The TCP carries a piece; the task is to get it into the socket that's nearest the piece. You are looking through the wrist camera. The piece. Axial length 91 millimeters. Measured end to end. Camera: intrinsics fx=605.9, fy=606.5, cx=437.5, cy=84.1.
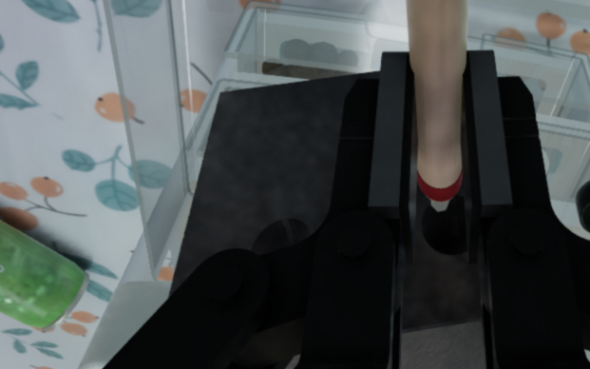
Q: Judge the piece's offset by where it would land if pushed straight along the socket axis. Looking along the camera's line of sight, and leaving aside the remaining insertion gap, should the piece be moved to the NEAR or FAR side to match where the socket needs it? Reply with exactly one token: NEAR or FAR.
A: NEAR
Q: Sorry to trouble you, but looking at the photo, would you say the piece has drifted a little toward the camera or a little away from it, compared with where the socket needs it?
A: away
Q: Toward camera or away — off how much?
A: 4.8 mm away from the camera.
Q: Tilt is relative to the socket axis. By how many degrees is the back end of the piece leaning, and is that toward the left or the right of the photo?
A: 3°, toward the right.
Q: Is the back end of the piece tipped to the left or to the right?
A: right
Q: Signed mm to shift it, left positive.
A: -2.4 mm
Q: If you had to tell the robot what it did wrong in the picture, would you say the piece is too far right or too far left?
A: I'd say it's too far left.
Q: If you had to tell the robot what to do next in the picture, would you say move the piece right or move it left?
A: I'd say move it right.
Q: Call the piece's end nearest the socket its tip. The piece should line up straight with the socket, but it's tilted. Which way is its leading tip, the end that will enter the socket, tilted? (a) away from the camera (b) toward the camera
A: a
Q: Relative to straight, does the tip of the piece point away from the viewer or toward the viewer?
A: away
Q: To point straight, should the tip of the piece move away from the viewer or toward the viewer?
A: toward
